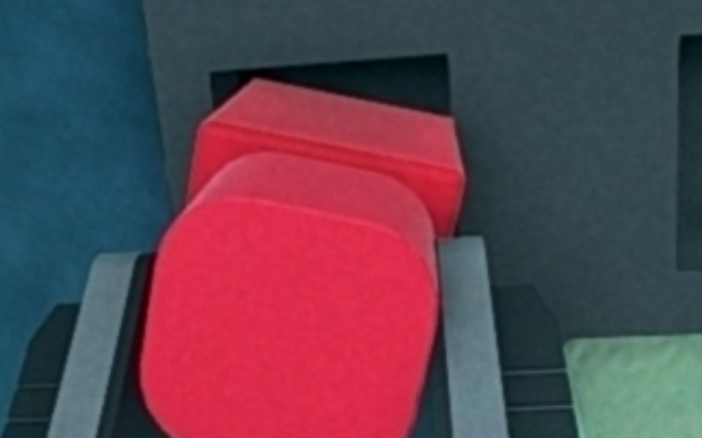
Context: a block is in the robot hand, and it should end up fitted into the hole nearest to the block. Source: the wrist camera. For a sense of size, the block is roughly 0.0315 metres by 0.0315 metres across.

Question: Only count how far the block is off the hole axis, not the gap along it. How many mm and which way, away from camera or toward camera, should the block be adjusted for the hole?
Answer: 1.6 mm toward the camera.

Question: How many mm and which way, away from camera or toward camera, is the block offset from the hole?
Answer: 1.6 mm away from the camera.

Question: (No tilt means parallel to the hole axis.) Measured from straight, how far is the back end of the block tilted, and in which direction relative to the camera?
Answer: 3.6°, toward the camera

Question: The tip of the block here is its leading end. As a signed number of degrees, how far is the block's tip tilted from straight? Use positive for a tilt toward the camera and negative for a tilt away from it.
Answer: -3.6°

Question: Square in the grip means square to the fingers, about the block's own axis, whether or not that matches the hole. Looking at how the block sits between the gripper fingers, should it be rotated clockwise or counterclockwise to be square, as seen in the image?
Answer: Counterclockwise

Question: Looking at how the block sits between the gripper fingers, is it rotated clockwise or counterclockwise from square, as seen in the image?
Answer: Clockwise

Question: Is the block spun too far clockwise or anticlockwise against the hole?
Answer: clockwise

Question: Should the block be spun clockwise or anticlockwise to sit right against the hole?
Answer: anticlockwise
